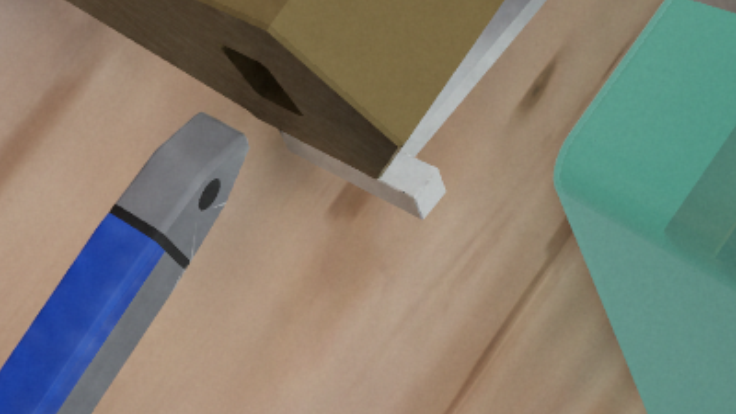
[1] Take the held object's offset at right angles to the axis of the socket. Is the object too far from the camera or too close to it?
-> Too close to the camera, by 2.4 mm.
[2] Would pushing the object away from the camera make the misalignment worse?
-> No
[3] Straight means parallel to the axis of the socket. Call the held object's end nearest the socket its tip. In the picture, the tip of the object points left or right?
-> left
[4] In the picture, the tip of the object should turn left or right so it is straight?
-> right
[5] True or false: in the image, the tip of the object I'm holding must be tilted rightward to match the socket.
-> True
